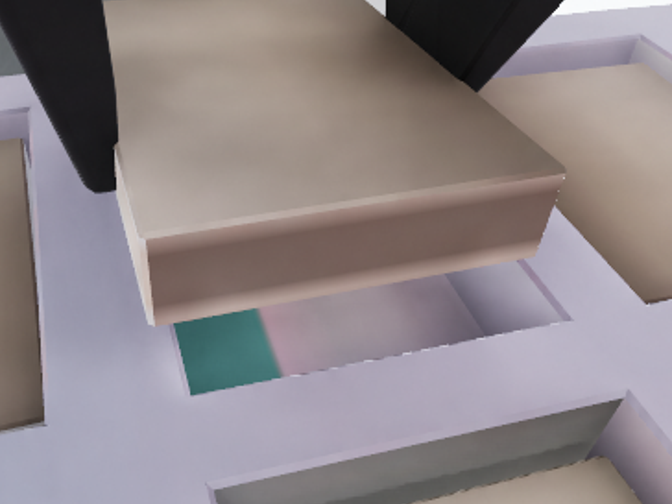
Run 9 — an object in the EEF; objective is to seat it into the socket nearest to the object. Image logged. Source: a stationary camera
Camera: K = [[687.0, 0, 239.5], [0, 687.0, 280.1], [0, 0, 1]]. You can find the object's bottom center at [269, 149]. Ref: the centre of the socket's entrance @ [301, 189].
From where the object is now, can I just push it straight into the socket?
No. Tilt the object's back end 3 degrees nearer to the camera, pivoting on its bottom. Shift the object 4.1 mm to the right and 2.6 mm further from the camera. Then push it straight in.
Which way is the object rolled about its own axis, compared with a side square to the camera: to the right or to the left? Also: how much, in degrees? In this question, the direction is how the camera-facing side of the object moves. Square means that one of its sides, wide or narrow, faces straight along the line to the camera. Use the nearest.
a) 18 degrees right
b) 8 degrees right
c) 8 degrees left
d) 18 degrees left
a
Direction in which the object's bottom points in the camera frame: [-0.01, 0.76, 0.65]
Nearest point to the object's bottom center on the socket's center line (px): [305, 139]
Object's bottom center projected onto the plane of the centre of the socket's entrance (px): [268, 200]
